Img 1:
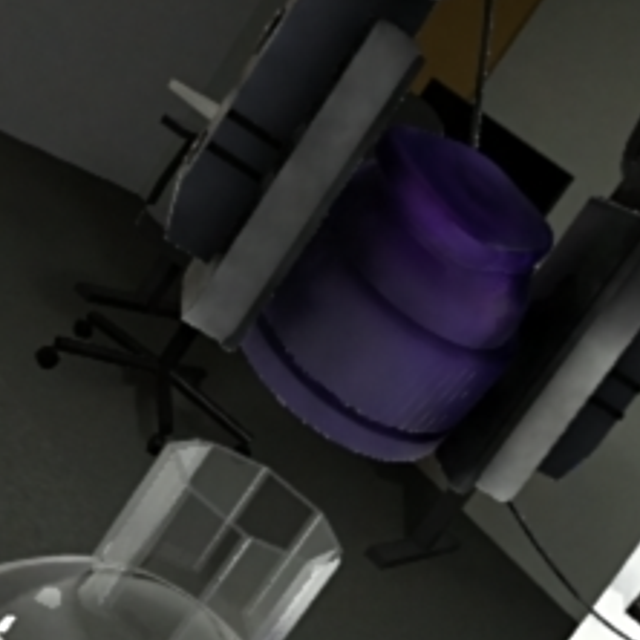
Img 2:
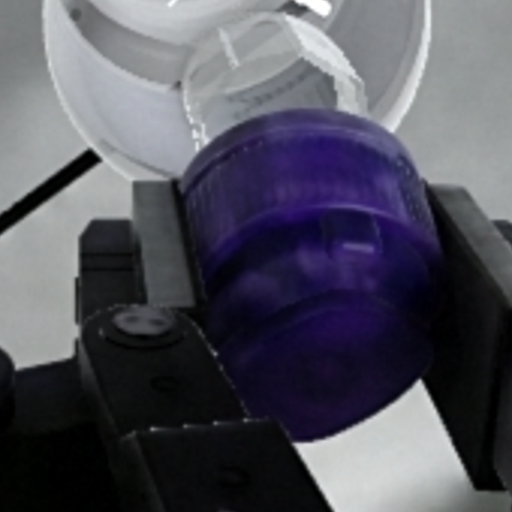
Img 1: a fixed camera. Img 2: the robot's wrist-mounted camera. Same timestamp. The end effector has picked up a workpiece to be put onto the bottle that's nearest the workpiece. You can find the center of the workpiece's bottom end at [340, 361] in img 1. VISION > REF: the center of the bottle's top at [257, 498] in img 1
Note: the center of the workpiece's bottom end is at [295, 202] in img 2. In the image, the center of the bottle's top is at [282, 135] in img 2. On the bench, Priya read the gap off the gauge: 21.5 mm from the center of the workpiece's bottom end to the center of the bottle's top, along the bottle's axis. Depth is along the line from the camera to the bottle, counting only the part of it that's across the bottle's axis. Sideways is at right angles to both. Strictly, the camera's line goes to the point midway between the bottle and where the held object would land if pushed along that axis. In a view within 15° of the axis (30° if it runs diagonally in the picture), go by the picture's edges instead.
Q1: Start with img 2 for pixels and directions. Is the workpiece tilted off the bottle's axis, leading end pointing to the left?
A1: no
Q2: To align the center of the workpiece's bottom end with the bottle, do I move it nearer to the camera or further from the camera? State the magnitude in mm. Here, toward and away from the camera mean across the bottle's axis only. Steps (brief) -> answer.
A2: Img 2: leading end at [295, 202], bottle at [282, 135]
Img 1: leading end at [340, 361], bottle at [257, 498]
Let g be the gap along the axis, d the offset away from img 2's camera, and s the offset to the right in img 2
s ≈ -2.0 mm
In img 2 it looks 8.7 mm out along the axis: 0.4 g + 0.92 d + 0.01 s = 8.7
In img 1 it looks 19.7 mm out along the axis: 0.94 g - 0.26 d + 0.22 s = 19.7
Solving: g = 21.5 mm, d = 0.1 mm
Final answer: 0.1 mm nearer
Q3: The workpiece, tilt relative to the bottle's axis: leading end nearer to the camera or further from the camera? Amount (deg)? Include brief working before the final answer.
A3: If it were straight, the workpiece would be seen about 27° from end-on
It's seen about 44° from end-on
Its rear end leans 44 - 27 = 17° further from the camera, so its leading end points nearer to the camera
Final answer: 17° nearer
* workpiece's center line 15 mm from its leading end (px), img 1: [411, 276]
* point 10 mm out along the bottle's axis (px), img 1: [300, 438]
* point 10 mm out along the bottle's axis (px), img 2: [294, 162]
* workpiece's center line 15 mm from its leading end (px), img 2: [312, 289]
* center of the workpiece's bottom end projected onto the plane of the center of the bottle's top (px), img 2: [270, 140]
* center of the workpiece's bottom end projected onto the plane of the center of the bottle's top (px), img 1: [245, 495]
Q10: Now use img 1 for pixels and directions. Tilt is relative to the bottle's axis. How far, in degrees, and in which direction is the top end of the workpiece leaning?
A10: 4° to the right
